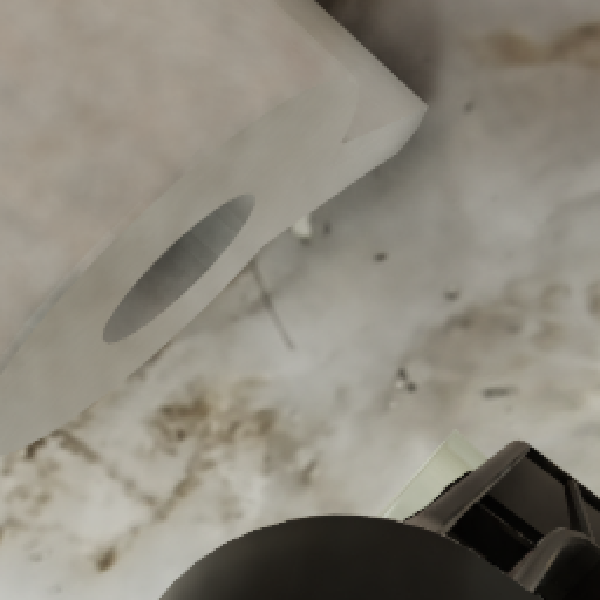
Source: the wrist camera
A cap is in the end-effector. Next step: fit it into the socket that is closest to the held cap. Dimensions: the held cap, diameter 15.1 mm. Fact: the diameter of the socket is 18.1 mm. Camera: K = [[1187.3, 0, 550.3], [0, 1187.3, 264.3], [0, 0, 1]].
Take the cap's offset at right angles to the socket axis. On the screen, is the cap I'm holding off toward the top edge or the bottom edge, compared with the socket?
bottom
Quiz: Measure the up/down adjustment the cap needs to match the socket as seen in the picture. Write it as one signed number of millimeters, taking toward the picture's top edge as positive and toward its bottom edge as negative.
+2 mm
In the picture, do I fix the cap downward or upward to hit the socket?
Fix it upward in the picture.
